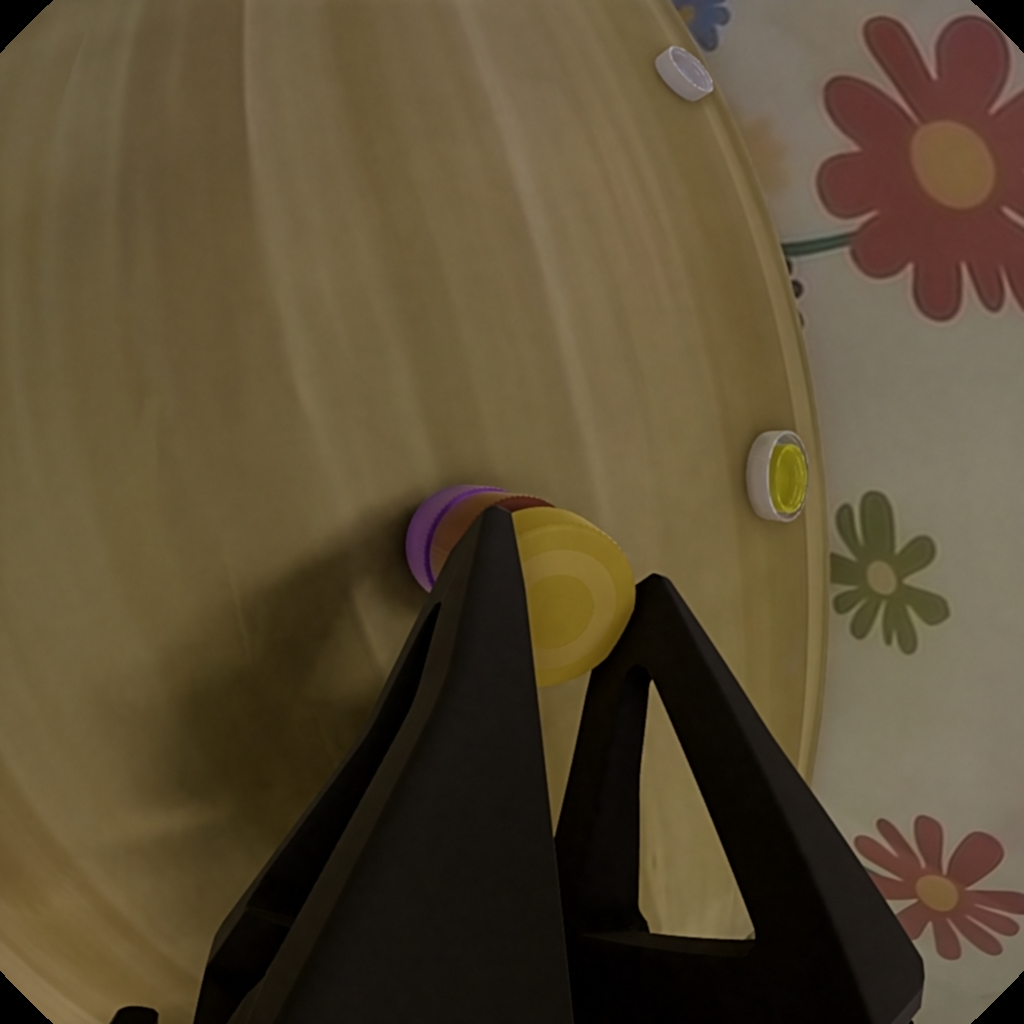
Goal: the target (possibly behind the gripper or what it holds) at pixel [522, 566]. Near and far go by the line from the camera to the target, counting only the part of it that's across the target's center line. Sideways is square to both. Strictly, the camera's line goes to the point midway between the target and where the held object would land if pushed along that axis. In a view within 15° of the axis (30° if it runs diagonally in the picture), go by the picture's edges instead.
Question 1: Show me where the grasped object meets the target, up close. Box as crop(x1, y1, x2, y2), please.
crop(340, 360, 720, 740)
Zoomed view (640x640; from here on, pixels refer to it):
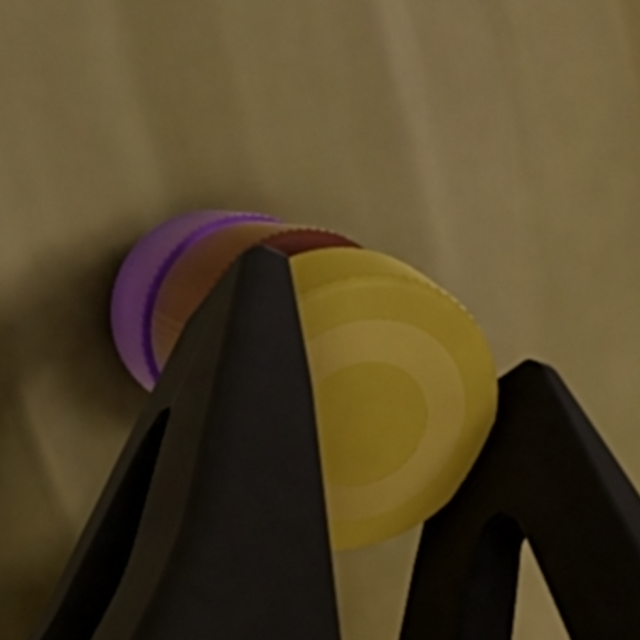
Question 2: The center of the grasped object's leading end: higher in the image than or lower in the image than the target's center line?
lower
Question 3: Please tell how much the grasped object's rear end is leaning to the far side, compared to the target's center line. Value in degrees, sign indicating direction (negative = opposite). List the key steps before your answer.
Leading end at (331, 383)
10 mm back along its center line: (361, 424)
If it were straight, that would be at (384, 406)
The difference has a component of 11.6 px to the near side
At about 8.51 px/mm, that's 11.6 / 8.51 = 1.4 mm
Its rear end leans asin(1.4 / 10) = 8° that way, so its leading end points to the far side
Answer: -8
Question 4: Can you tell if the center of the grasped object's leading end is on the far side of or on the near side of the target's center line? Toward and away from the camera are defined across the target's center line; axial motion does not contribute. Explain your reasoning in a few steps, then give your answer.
Leading end at (331, 383), target at (307, 347)
Gap along the axis ≈ 13.8 mm
Pushed straight on, it lands at (273, 358)
Its miss has a component of 27.7 px to the near side
Scale that way ≈ 7.2 px/mm
Offset = 27.7 / 7.2 = 3.8 mm
Answer: near side
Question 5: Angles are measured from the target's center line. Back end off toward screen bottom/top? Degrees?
Toward screen bottom, 14°
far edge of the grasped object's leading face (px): (439, 429)
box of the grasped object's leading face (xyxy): [190, 246, 458, 504]
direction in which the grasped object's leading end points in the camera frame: [-0.24, -0.24, 0.94]
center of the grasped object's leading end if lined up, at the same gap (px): (368, 370)
